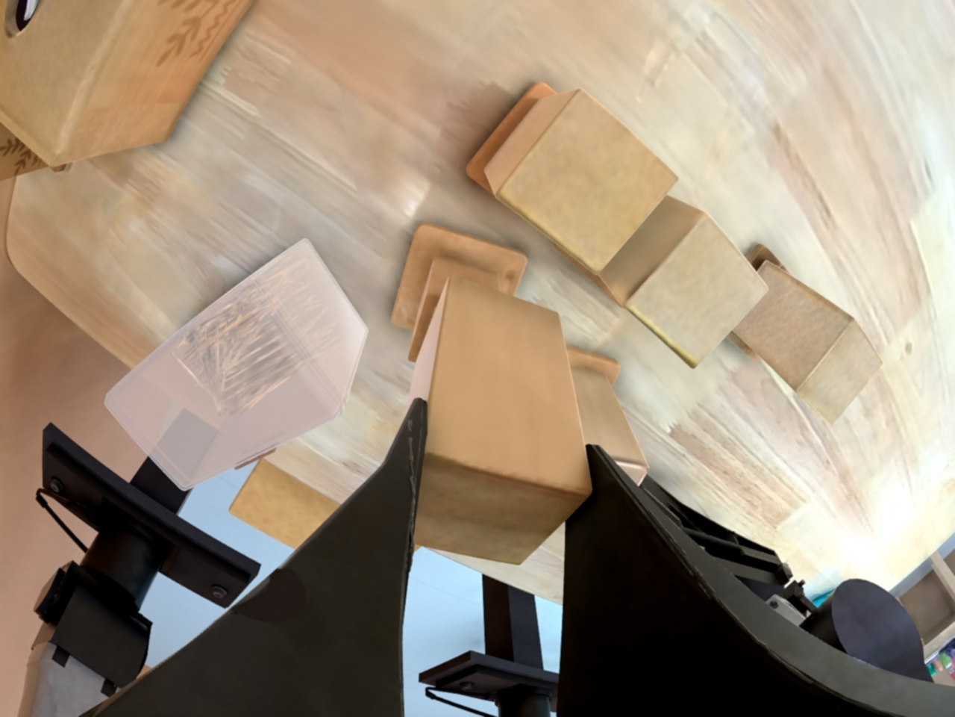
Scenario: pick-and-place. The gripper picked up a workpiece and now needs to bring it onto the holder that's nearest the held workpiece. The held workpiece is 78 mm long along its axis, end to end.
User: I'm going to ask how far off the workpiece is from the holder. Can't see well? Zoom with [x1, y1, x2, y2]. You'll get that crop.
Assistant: [300, 220, 650, 570]
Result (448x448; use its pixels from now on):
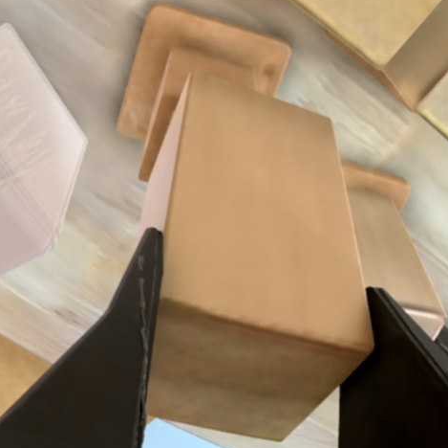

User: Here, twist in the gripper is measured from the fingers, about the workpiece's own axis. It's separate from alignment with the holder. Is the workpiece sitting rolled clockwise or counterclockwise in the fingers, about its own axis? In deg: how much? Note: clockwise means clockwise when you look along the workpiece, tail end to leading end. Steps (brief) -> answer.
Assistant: Across its leading end, its midline runs from (167, 129) to (302, 173)
Square in the fingers, that would run from (166, 131) to (302, 171)
So it's rolled about 2° clockwise
Final answer: 2° clockwise

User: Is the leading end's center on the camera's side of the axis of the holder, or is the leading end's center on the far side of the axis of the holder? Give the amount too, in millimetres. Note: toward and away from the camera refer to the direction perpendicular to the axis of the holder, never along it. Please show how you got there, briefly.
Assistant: Leading end at (236, 151), holder at (199, 152)
Gap along the axis ≈ 6.3 mm
Pushed straight on, it lands at (235, 142)
Its miss has a component of 8.6 px towards the camera
Scale that way ≈ 2.96 px/mm
Offset = 8.6 / 2.96 = 2.9 mm
Final answer: 2.9 mm to the camera's side

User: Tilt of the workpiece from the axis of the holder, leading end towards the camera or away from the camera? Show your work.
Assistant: If it were straight, the workpiece would be seen about 27° from end-on
It's seen about 36° from end-on
Its tail end leans 36 - 27 = 9° away from the camera, so its leading end points towards the camera
Final answer: Towards

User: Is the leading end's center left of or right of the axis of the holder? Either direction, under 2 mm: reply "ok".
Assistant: Right

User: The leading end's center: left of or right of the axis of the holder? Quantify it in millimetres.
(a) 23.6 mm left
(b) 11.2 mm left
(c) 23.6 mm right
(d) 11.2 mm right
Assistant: d

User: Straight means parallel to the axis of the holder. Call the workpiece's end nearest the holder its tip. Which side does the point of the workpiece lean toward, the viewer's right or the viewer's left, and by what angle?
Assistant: The viewer's right, 3°

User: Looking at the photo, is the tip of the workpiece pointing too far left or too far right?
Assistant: It's pointing too far right.

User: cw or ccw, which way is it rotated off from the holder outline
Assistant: cw

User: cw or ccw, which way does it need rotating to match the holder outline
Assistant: ccw

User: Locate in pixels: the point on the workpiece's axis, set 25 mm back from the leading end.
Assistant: (235, 208)
